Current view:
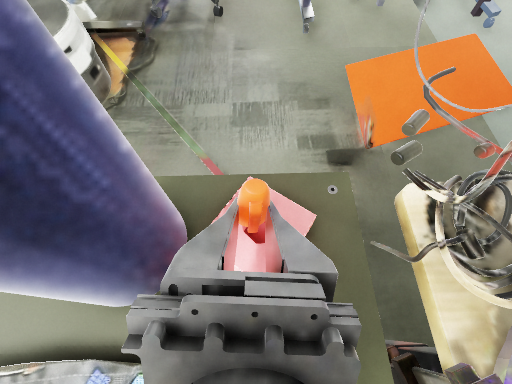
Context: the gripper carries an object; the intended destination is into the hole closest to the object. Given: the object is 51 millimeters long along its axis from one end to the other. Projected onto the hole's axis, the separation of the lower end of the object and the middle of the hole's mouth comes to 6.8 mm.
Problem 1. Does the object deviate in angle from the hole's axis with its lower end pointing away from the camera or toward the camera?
Away
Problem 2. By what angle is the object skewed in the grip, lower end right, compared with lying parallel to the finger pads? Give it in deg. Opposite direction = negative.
-1
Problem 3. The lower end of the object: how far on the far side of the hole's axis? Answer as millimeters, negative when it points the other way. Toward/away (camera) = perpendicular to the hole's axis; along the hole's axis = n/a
+5.1
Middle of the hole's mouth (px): x=259, y=227
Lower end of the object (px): x=251, y=218
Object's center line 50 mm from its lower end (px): x=256, y=187
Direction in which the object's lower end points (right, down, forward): [-0.07, 0.43, 0.90]
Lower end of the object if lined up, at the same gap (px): x=259, y=224
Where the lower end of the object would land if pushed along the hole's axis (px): x=251, y=221
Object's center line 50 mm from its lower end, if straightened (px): x=248, y=184
